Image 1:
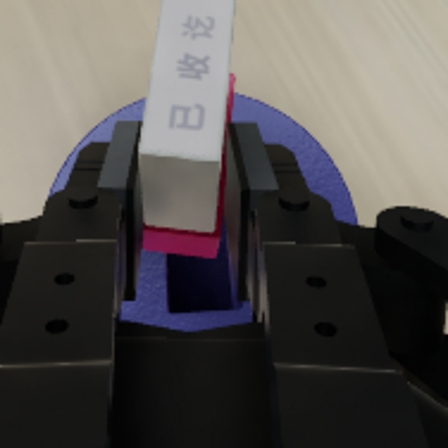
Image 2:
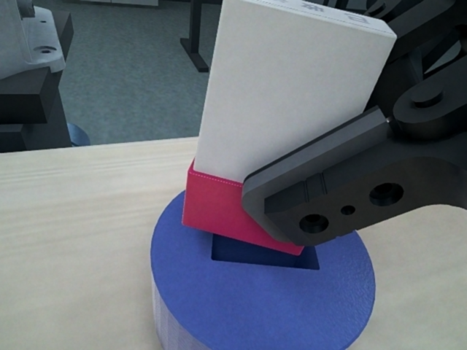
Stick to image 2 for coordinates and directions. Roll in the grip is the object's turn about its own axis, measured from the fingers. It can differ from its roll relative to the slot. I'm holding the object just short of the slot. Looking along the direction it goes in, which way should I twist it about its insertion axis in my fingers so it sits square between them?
Counterclockwise

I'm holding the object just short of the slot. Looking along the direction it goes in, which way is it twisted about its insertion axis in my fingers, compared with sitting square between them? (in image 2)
Clockwise

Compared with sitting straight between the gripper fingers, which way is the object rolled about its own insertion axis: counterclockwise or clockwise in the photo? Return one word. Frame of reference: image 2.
clockwise

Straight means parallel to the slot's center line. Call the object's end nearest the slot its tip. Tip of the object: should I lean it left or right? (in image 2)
Right.

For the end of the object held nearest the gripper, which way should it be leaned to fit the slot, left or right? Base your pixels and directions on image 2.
left

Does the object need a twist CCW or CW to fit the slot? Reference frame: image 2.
It needs a 10° twist CCW.

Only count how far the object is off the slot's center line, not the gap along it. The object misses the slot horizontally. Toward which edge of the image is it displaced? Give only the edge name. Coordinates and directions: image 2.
left

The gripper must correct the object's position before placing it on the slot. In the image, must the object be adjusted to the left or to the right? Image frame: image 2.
To the right

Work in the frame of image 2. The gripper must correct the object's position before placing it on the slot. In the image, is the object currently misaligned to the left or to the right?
To the left

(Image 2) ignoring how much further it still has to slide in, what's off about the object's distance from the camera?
it's too close

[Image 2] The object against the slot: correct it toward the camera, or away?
away

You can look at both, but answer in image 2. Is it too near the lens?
Yes
